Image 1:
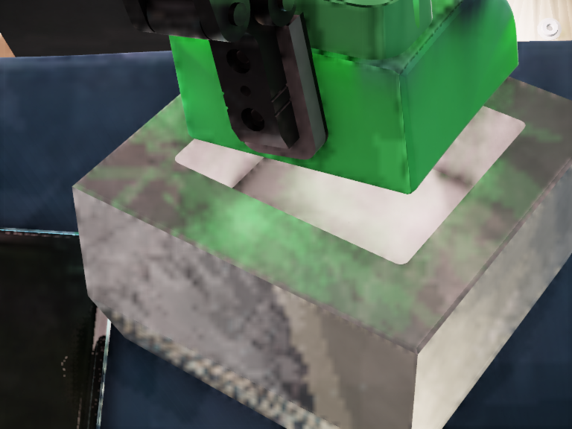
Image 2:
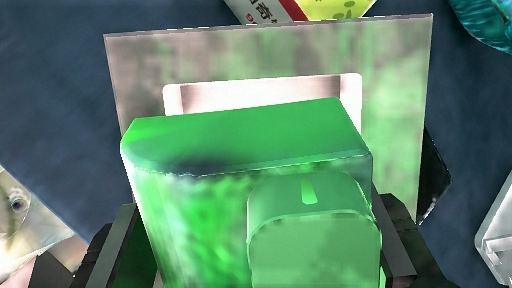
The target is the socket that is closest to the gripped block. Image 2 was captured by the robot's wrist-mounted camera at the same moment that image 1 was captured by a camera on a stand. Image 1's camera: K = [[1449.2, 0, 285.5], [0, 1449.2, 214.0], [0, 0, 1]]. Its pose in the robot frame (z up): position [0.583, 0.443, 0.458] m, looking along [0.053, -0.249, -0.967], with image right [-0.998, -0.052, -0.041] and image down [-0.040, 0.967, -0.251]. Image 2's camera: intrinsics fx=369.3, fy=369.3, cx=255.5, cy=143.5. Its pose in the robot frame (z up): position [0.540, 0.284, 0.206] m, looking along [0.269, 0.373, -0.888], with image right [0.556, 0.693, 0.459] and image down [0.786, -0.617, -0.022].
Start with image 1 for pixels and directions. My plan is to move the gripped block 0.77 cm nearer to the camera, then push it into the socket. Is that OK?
Not yet. Swing the gripped block's back end 7 deg to the right and 5 deg nearer to the camera, pivoting on its leading end. Twist it 3 deg clockwise, as seen from its back end. Then make that move, and push it straight in.

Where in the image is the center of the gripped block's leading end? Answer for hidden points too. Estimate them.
[354, 101]

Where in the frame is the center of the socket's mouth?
[351, 141]

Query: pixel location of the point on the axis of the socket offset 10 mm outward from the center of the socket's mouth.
[352, 111]

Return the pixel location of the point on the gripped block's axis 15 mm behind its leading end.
[348, 53]

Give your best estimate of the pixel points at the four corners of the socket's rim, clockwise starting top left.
[169, 159], [307, 36], [528, 123], [403, 267]

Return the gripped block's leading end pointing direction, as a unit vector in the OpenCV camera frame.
[0.12, 0.78, 0.61]

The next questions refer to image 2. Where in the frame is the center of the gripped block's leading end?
[248, 199]

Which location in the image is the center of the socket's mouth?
[267, 179]

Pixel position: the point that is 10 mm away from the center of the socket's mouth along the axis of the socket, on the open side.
[268, 191]

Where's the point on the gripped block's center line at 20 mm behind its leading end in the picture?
[248, 239]

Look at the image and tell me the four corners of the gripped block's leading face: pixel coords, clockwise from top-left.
[132, 117], [339, 94], [341, 264], [178, 279]

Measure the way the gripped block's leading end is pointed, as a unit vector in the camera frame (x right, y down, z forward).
[-0.01, -0.45, 0.89]

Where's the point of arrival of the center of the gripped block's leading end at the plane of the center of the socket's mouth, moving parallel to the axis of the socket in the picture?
[248, 189]

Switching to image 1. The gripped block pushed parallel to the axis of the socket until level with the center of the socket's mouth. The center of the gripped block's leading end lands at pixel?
[353, 122]
